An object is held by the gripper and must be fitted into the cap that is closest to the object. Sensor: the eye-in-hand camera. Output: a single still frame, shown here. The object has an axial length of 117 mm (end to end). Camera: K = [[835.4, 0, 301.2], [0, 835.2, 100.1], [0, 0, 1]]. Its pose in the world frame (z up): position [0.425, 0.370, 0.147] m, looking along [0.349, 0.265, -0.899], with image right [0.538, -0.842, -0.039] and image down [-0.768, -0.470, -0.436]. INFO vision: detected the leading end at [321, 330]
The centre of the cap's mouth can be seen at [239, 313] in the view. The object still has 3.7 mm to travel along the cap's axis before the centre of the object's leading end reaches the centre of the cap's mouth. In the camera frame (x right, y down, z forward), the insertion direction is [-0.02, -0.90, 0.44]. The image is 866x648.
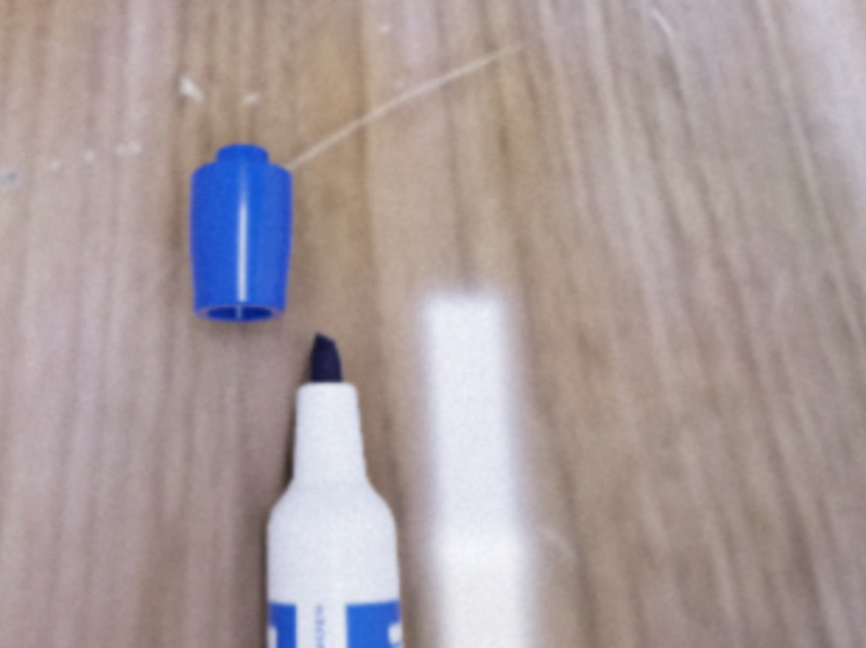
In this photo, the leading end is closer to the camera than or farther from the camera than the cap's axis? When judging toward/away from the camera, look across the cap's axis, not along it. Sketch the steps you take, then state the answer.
Leading end at [321, 330], cap at [239, 313]
Gap along the axis ≈ 3.7 mm
Pushed straight in, it lands at [320, 306]
Its miss has a component of 6.0 px closer to the camera
Scale that way ≈ 1.31 px/mm
Offset = 6.0 / 1.31 = 4.6 mm
Answer: Closer
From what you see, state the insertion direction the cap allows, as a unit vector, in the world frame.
[0.83, 0.55, 0.00]
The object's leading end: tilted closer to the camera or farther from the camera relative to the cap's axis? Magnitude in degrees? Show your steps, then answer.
If it were straight, the object would be seen about 80° from end-on
It's seen about 79° from end-on
Its tail end leans 80 - 79 = 1° closer to the camera, so its leading end points farther from the camera
Answer: Farther, 1°
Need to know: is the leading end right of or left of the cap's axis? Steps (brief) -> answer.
Leading end at [321, 330], cap at [239, 313]
Gap along the axis ≈ 3.7 mm
Pushed straight in, it lands at [320, 306]
Its miss has a component of 81.1 px right
Scale that way ≈ 6.19 px/mm
Offset = 81.1 / 6.19 = 13.1 mm
Answer: Right
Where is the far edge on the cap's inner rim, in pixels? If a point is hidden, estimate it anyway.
[240, 320]
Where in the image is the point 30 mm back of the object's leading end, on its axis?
[327, 545]
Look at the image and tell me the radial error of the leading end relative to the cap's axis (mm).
13.9 mm
